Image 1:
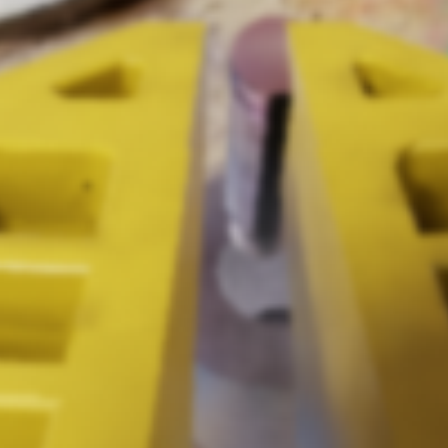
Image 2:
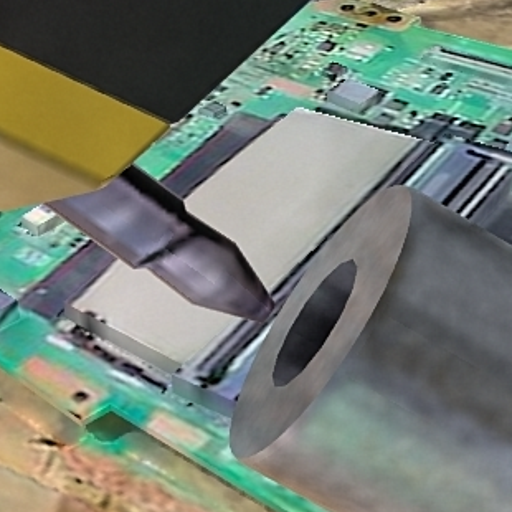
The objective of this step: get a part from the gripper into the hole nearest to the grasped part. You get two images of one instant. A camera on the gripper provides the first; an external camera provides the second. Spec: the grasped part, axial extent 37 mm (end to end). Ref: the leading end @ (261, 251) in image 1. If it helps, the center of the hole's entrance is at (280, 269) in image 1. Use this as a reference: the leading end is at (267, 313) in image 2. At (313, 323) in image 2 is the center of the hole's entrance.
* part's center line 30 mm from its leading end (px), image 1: (275, 99)
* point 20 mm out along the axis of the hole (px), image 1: (275, 166)
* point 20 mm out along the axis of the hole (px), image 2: (102, 203)
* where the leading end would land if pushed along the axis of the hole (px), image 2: (309, 336)
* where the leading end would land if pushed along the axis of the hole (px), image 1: (263, 269)
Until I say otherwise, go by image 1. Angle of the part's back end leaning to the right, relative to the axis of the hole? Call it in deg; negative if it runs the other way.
4
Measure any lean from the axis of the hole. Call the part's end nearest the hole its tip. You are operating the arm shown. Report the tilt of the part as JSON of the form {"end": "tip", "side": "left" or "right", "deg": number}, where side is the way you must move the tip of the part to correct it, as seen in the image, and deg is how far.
{"end": "tip", "side": "right", "deg": 4}
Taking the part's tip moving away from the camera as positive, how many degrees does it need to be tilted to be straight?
-5°
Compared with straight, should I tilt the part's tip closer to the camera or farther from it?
Closer to the camera.
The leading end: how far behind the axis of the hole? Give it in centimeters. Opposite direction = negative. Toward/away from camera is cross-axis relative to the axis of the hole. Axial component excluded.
0.01
